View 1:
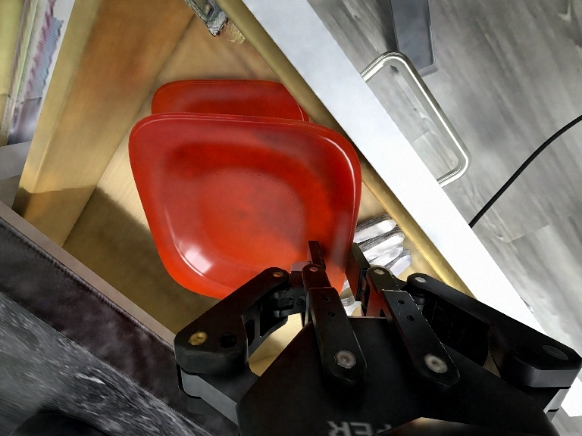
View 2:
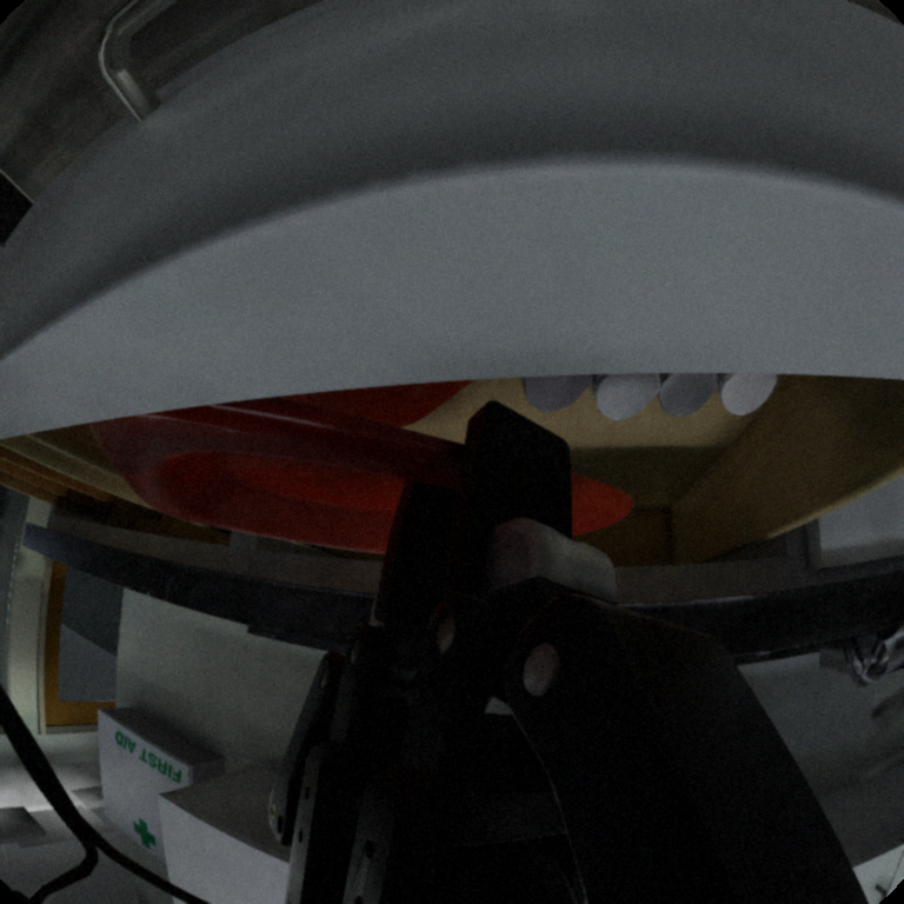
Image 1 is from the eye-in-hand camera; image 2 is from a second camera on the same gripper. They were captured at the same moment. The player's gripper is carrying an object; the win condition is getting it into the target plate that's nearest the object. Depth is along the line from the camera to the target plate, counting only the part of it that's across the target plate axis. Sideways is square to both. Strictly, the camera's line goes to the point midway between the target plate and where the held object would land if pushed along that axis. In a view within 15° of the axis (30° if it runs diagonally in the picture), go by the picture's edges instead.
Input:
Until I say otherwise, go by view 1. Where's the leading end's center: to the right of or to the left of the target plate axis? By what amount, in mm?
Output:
Right, 45.8 mm

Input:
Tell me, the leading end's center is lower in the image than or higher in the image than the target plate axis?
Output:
Lower

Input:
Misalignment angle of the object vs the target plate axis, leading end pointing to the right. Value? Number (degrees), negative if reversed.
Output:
-1

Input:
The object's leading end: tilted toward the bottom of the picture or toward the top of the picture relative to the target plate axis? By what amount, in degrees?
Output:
Up, 1°

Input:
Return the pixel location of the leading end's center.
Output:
[248, 222]

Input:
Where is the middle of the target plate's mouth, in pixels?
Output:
[229, 170]

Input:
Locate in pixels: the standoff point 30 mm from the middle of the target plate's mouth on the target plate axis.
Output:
[215, 181]

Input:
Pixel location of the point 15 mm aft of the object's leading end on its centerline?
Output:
[240, 233]

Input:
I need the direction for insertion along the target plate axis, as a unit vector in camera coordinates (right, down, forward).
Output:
[0.22, -0.48, 0.85]

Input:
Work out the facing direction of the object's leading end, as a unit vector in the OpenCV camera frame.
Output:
[0.20, -0.50, 0.84]

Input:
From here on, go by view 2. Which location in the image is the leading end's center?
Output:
[345, 479]

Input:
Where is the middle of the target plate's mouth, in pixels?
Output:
[317, 354]

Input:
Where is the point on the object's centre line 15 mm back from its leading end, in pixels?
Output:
[340, 522]

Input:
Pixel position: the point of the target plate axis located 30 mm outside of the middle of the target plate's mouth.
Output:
[304, 409]

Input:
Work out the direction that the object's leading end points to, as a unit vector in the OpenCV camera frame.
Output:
[0.04, -0.94, 0.35]

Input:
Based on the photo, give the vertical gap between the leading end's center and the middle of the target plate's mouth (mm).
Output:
71.0 mm

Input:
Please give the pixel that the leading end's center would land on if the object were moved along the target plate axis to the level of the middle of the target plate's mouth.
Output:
[374, 312]

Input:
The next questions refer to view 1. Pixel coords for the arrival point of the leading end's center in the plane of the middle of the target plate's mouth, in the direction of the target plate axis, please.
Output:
[274, 186]
